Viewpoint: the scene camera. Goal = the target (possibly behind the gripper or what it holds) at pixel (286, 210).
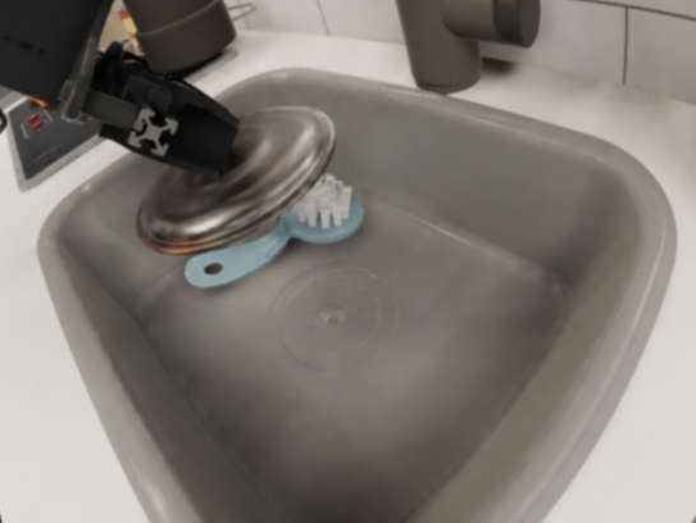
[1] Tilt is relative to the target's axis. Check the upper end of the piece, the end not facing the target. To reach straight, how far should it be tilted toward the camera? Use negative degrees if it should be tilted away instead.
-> 5°
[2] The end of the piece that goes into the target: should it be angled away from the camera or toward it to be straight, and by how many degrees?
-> Away from the camera, 5°
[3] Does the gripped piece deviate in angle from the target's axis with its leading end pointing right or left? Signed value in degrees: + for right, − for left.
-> 6
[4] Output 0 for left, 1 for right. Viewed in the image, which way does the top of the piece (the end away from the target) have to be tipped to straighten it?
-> 1
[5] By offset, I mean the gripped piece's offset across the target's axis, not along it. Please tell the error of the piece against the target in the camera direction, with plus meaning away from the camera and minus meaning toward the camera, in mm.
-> +28 mm
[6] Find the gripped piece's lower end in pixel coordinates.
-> x=231, y=172
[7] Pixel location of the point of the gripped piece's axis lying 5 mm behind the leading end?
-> x=225, y=163
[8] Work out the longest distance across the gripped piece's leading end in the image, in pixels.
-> 225 px
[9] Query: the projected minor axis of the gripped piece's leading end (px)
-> 104 px
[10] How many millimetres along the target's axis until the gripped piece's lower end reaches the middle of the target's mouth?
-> 6 mm
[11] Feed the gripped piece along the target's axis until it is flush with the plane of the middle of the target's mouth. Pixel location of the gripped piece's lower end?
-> x=236, y=184
